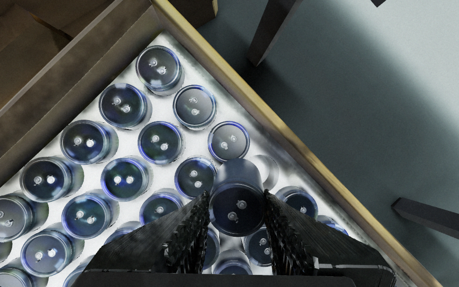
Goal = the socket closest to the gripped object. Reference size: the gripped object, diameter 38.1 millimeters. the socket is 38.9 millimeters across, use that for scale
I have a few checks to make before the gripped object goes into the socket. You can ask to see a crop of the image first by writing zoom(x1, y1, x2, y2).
zoom(180, 100, 330, 250)
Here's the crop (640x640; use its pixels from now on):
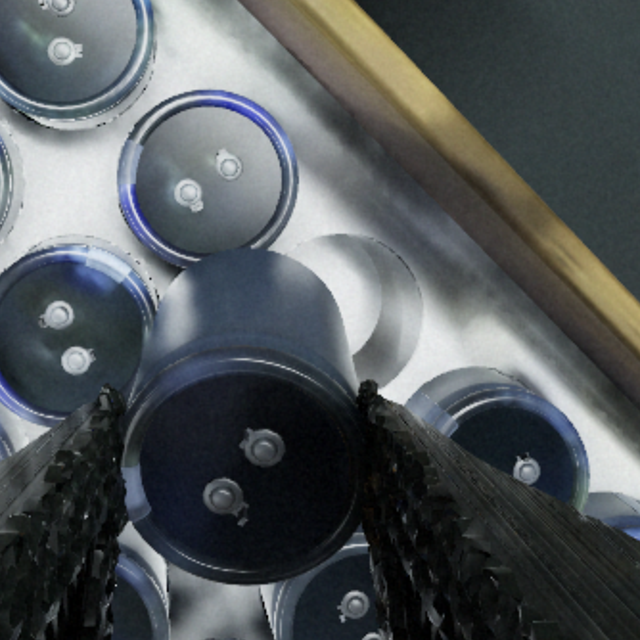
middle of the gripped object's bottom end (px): x=248, y=337
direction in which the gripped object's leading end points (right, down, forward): [0.06, -0.24, 0.97]
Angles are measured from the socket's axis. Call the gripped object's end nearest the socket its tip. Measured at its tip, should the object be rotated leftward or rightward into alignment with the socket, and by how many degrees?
Leftward, 8°
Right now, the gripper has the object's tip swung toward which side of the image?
Right
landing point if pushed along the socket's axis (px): x=232, y=315
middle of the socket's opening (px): x=340, y=317
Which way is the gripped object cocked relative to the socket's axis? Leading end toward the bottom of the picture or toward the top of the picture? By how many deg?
up, 13°
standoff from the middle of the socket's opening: 27.4 mm
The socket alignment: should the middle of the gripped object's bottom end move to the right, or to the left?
right
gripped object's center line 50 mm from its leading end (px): x=242, y=476
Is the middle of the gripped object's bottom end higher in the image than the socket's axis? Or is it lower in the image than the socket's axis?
higher
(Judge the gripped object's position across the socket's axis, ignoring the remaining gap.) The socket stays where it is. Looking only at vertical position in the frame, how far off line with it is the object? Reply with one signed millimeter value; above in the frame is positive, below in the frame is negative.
+1.0 mm
